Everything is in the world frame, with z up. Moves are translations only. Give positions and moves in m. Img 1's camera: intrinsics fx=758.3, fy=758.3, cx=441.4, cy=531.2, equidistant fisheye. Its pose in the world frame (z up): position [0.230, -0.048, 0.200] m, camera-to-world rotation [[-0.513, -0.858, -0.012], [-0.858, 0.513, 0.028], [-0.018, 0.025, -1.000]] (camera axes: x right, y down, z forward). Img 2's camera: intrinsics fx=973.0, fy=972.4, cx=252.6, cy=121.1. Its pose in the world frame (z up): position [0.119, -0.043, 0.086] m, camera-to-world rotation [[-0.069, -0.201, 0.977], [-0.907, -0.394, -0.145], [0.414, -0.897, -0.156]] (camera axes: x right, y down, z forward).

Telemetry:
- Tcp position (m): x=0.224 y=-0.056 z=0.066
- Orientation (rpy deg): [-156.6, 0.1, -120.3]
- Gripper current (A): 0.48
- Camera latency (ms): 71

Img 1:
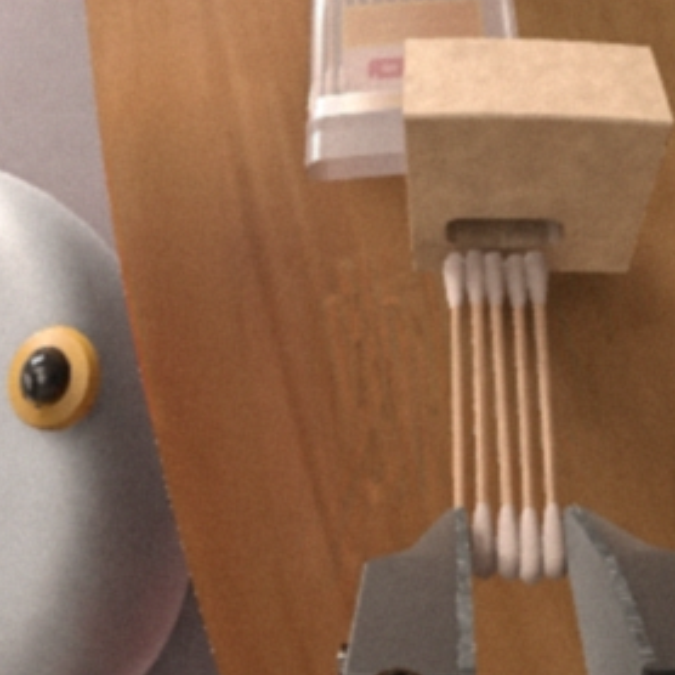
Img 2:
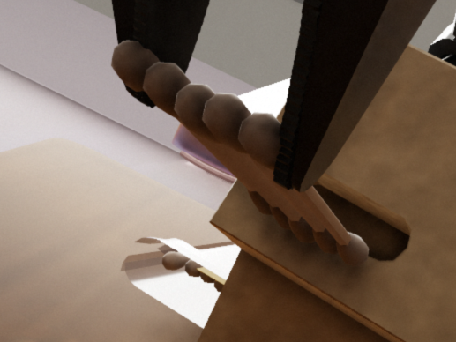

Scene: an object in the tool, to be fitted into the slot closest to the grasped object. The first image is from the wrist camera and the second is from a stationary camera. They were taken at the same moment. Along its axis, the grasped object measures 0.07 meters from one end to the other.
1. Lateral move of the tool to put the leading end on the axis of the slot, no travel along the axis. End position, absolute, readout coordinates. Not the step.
x=0.225 y=-0.058 z=0.071

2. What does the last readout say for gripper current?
0.48 A
